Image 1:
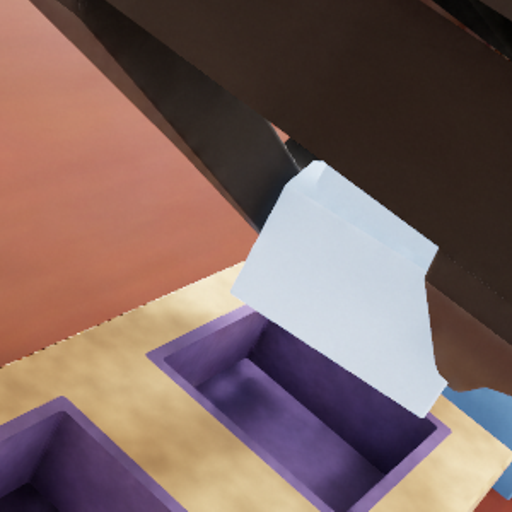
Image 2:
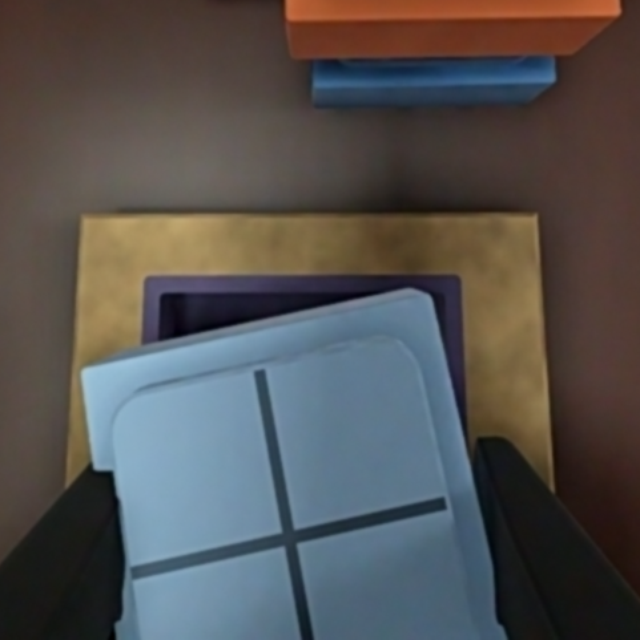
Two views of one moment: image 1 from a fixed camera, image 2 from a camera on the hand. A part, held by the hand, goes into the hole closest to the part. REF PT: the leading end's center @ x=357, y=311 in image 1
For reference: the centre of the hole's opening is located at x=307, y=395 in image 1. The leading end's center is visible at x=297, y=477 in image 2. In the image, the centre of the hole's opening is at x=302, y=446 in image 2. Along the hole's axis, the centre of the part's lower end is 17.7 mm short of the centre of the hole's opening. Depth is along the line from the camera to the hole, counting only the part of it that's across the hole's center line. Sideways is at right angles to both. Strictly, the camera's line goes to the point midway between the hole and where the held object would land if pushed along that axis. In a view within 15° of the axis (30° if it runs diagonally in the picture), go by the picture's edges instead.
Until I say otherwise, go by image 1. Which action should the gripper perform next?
Roll the part 11 degrees clockwise, as seen from its tail end. Then guide it straight in.
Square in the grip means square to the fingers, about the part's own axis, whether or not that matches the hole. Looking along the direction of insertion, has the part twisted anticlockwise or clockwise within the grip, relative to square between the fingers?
anticlockwise
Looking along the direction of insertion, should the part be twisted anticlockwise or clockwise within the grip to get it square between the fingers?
clockwise
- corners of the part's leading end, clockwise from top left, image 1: x=227, y=293, x=303, y=221, x=470, y=326, x=422, y=420
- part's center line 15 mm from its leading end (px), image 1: x=404, y=232
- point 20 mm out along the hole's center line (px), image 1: x=365, y=299
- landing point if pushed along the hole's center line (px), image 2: x=300, y=447
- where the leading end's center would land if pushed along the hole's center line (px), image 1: x=305, y=394
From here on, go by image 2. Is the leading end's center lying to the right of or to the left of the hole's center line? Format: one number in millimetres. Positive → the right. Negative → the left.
-0.2
